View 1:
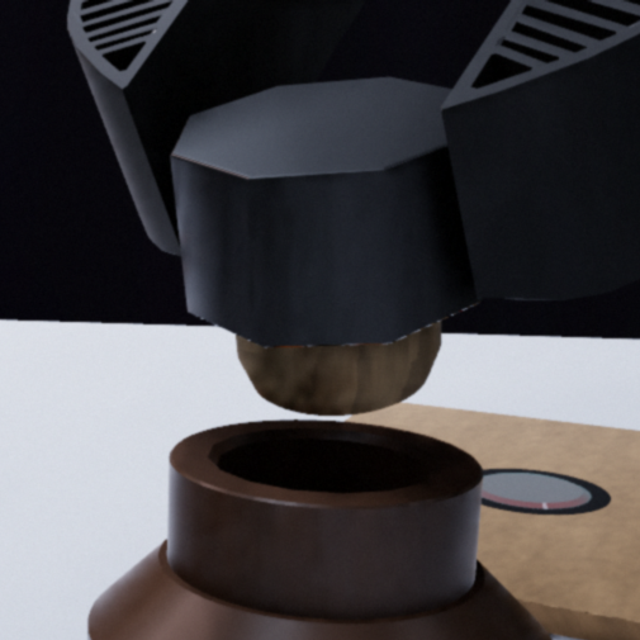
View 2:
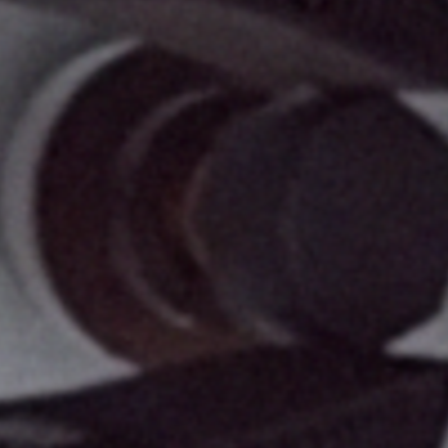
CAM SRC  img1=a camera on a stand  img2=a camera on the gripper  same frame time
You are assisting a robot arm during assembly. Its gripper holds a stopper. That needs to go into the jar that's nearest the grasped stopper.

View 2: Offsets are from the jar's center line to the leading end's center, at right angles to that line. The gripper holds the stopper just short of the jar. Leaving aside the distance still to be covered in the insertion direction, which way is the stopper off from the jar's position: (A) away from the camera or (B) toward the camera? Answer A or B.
B

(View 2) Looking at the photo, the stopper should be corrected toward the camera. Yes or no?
No

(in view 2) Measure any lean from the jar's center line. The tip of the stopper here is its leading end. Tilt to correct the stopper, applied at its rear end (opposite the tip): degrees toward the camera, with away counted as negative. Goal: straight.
16.0°

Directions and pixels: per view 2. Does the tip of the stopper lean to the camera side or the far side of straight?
It leans to the camera side, by 16.0°.

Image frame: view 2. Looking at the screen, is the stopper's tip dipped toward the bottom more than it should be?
Yes
